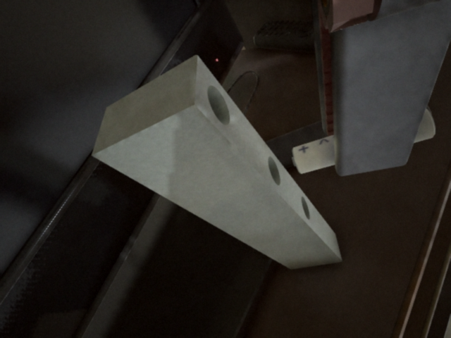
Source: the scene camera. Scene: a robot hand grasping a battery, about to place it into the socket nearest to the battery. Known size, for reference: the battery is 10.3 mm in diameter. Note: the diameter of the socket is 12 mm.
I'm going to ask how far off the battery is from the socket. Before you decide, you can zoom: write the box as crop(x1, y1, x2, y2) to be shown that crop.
crop(240, 120, 370, 250)
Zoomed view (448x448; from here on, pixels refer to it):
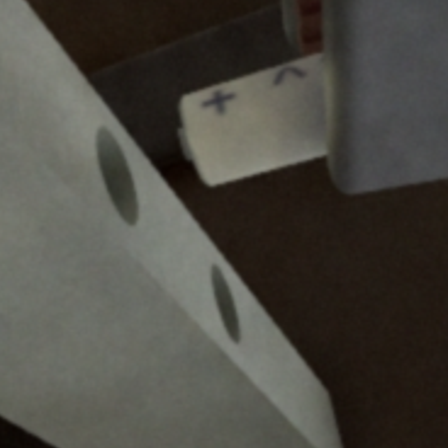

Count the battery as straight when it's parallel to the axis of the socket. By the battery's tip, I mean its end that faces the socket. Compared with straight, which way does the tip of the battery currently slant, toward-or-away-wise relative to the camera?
Toward the camera

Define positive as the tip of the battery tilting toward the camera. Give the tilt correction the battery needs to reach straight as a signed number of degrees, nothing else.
-3

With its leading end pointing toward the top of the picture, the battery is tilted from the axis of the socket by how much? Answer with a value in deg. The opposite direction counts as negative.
1

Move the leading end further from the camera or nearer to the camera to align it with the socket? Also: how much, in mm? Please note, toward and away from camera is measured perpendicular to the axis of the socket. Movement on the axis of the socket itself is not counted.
1 mm further

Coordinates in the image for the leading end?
(183, 144)

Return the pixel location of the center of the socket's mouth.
(117, 175)

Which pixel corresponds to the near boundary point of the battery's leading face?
(177, 146)

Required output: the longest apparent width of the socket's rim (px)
105

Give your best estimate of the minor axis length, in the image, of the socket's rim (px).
28

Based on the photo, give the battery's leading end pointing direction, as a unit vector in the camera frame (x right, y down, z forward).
[-0.89, 0.28, 0.37]

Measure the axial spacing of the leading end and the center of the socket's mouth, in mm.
8

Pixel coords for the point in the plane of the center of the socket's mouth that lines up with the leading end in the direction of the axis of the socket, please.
(112, 167)

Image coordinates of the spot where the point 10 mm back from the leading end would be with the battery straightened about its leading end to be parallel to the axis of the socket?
(274, 115)
